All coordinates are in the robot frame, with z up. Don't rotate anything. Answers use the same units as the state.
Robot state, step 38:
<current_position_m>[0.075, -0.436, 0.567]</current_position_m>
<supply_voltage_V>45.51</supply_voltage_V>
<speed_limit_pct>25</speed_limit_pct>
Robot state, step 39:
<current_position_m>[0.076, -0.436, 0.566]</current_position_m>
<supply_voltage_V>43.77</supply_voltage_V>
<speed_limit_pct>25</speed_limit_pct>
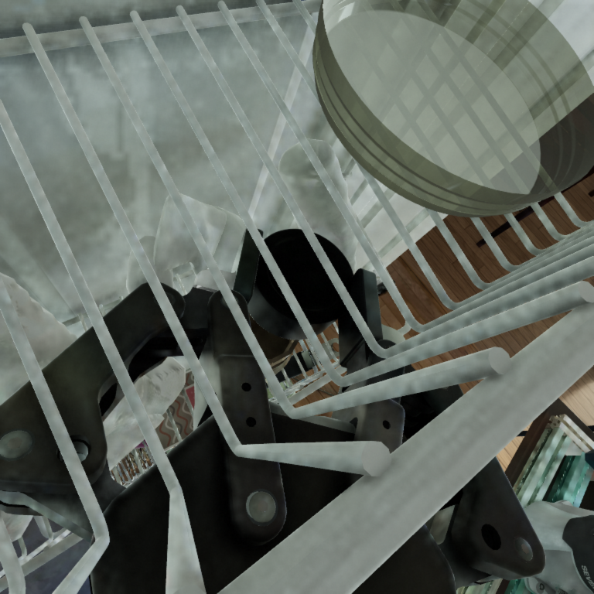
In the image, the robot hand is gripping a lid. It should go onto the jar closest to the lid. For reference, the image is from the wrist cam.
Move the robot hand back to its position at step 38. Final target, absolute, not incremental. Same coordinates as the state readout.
[0.075, -0.436, 0.567]

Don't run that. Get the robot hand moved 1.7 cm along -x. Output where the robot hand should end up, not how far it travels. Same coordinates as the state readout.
[0.059, -0.436, 0.566]
